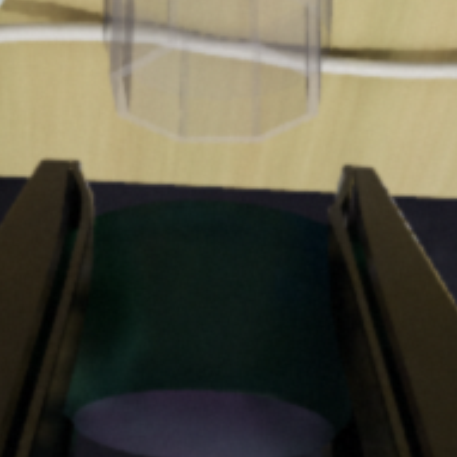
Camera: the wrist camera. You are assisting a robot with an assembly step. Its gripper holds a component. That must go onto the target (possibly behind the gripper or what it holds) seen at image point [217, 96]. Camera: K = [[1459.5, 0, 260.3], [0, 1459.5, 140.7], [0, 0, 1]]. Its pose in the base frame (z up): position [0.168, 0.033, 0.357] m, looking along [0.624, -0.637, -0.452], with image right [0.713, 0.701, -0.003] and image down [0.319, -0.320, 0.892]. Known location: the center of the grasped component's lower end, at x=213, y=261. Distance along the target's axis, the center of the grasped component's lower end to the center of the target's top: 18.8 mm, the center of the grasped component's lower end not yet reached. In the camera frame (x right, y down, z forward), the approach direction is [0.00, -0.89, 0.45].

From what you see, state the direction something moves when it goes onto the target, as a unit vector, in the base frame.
[0.00, 0.00, -1.00]
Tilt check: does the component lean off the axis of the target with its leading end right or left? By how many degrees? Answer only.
Right, 2 degrees
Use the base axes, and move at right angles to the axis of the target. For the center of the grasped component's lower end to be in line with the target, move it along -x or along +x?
-x
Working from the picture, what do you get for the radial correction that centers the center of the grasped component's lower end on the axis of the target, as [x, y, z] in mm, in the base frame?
[-1.9, 2.3, 0.0]
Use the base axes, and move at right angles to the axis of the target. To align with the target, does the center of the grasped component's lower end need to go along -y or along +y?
+y
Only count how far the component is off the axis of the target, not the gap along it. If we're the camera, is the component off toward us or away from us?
away from us
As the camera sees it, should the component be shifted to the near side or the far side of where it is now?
the near side
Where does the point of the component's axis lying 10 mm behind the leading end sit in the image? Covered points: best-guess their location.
x=208, y=348
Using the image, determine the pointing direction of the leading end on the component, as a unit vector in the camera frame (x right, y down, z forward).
[0.04, -0.89, 0.45]
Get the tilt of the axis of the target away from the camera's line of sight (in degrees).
61 degrees
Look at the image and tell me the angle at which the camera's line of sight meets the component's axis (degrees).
68 degrees
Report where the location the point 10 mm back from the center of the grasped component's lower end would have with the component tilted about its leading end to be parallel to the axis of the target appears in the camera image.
x=211, y=348
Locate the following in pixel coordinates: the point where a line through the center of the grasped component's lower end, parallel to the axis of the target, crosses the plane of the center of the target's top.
x=216, y=108
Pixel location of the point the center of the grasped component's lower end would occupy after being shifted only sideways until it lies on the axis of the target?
x=214, y=250
